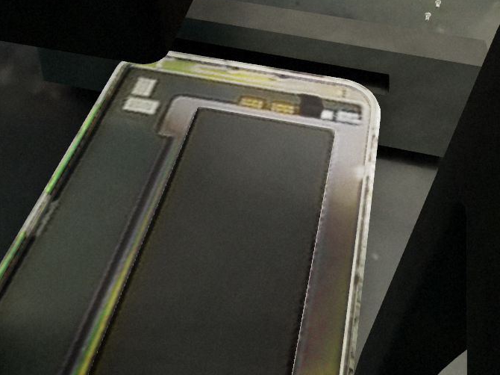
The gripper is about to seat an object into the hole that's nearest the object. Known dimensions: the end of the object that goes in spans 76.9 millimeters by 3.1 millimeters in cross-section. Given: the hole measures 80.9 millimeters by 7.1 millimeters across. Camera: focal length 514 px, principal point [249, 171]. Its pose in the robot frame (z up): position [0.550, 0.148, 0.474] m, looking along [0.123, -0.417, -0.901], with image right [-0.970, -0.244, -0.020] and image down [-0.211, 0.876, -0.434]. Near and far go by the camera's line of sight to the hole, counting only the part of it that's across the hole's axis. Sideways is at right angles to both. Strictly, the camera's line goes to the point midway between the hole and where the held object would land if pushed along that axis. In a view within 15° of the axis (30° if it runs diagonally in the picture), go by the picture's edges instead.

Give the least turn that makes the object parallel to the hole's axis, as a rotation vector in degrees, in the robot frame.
[13, 0, 0]
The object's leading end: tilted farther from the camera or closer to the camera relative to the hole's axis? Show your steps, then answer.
Leading end at [254, 65]
50 mm back along its center line: [204, 200]
If it were straight, that would be at [203, 167]
The difference has a component of 32.5 px farther from the camera
At about 3.14 px/mm, that's 32.5 / 3.14 = 10.4 mm
Its rear end leans asin(10.4 / 50) = 12° that way, so its leading end points closer to the camera
Answer: closer
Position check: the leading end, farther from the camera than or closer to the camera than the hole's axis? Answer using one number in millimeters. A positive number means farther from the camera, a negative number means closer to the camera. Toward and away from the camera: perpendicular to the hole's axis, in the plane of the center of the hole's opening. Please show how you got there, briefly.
Leading end at [254, 65], hole at [259, 62]
Gap along the axis ≈ 7.9 mm
Pushed straight in, it lands at [260, 53]
Its miss has a component of 8.3 px closer to the camera
Scale that way ≈ 2.9 px/mm
Offset = 8.3 / 2.9 = 2.9 mm
Answer: -2.9
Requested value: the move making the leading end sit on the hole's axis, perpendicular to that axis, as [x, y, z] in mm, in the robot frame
[0.1, 1.3, -2.7]
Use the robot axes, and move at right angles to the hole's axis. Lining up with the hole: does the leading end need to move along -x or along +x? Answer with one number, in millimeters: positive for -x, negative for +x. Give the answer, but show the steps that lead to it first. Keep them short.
Move right ≈ 0.9 mm, along [-0.95, 0.13, -0.28]
Move farther from the camera ≈ 2.9 mm, along [0.31, 0.40, -0.86]
x: 0.9 × -0.95 + 2.9 × 0.31 = 0.0 mm
Answer: 0.0
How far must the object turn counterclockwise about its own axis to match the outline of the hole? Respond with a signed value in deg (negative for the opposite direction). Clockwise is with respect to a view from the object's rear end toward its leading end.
-1
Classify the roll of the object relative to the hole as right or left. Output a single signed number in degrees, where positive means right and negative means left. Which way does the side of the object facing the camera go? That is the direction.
-1
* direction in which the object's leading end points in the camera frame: [0.24, -0.76, 0.60]
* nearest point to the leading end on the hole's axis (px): [253, 74]
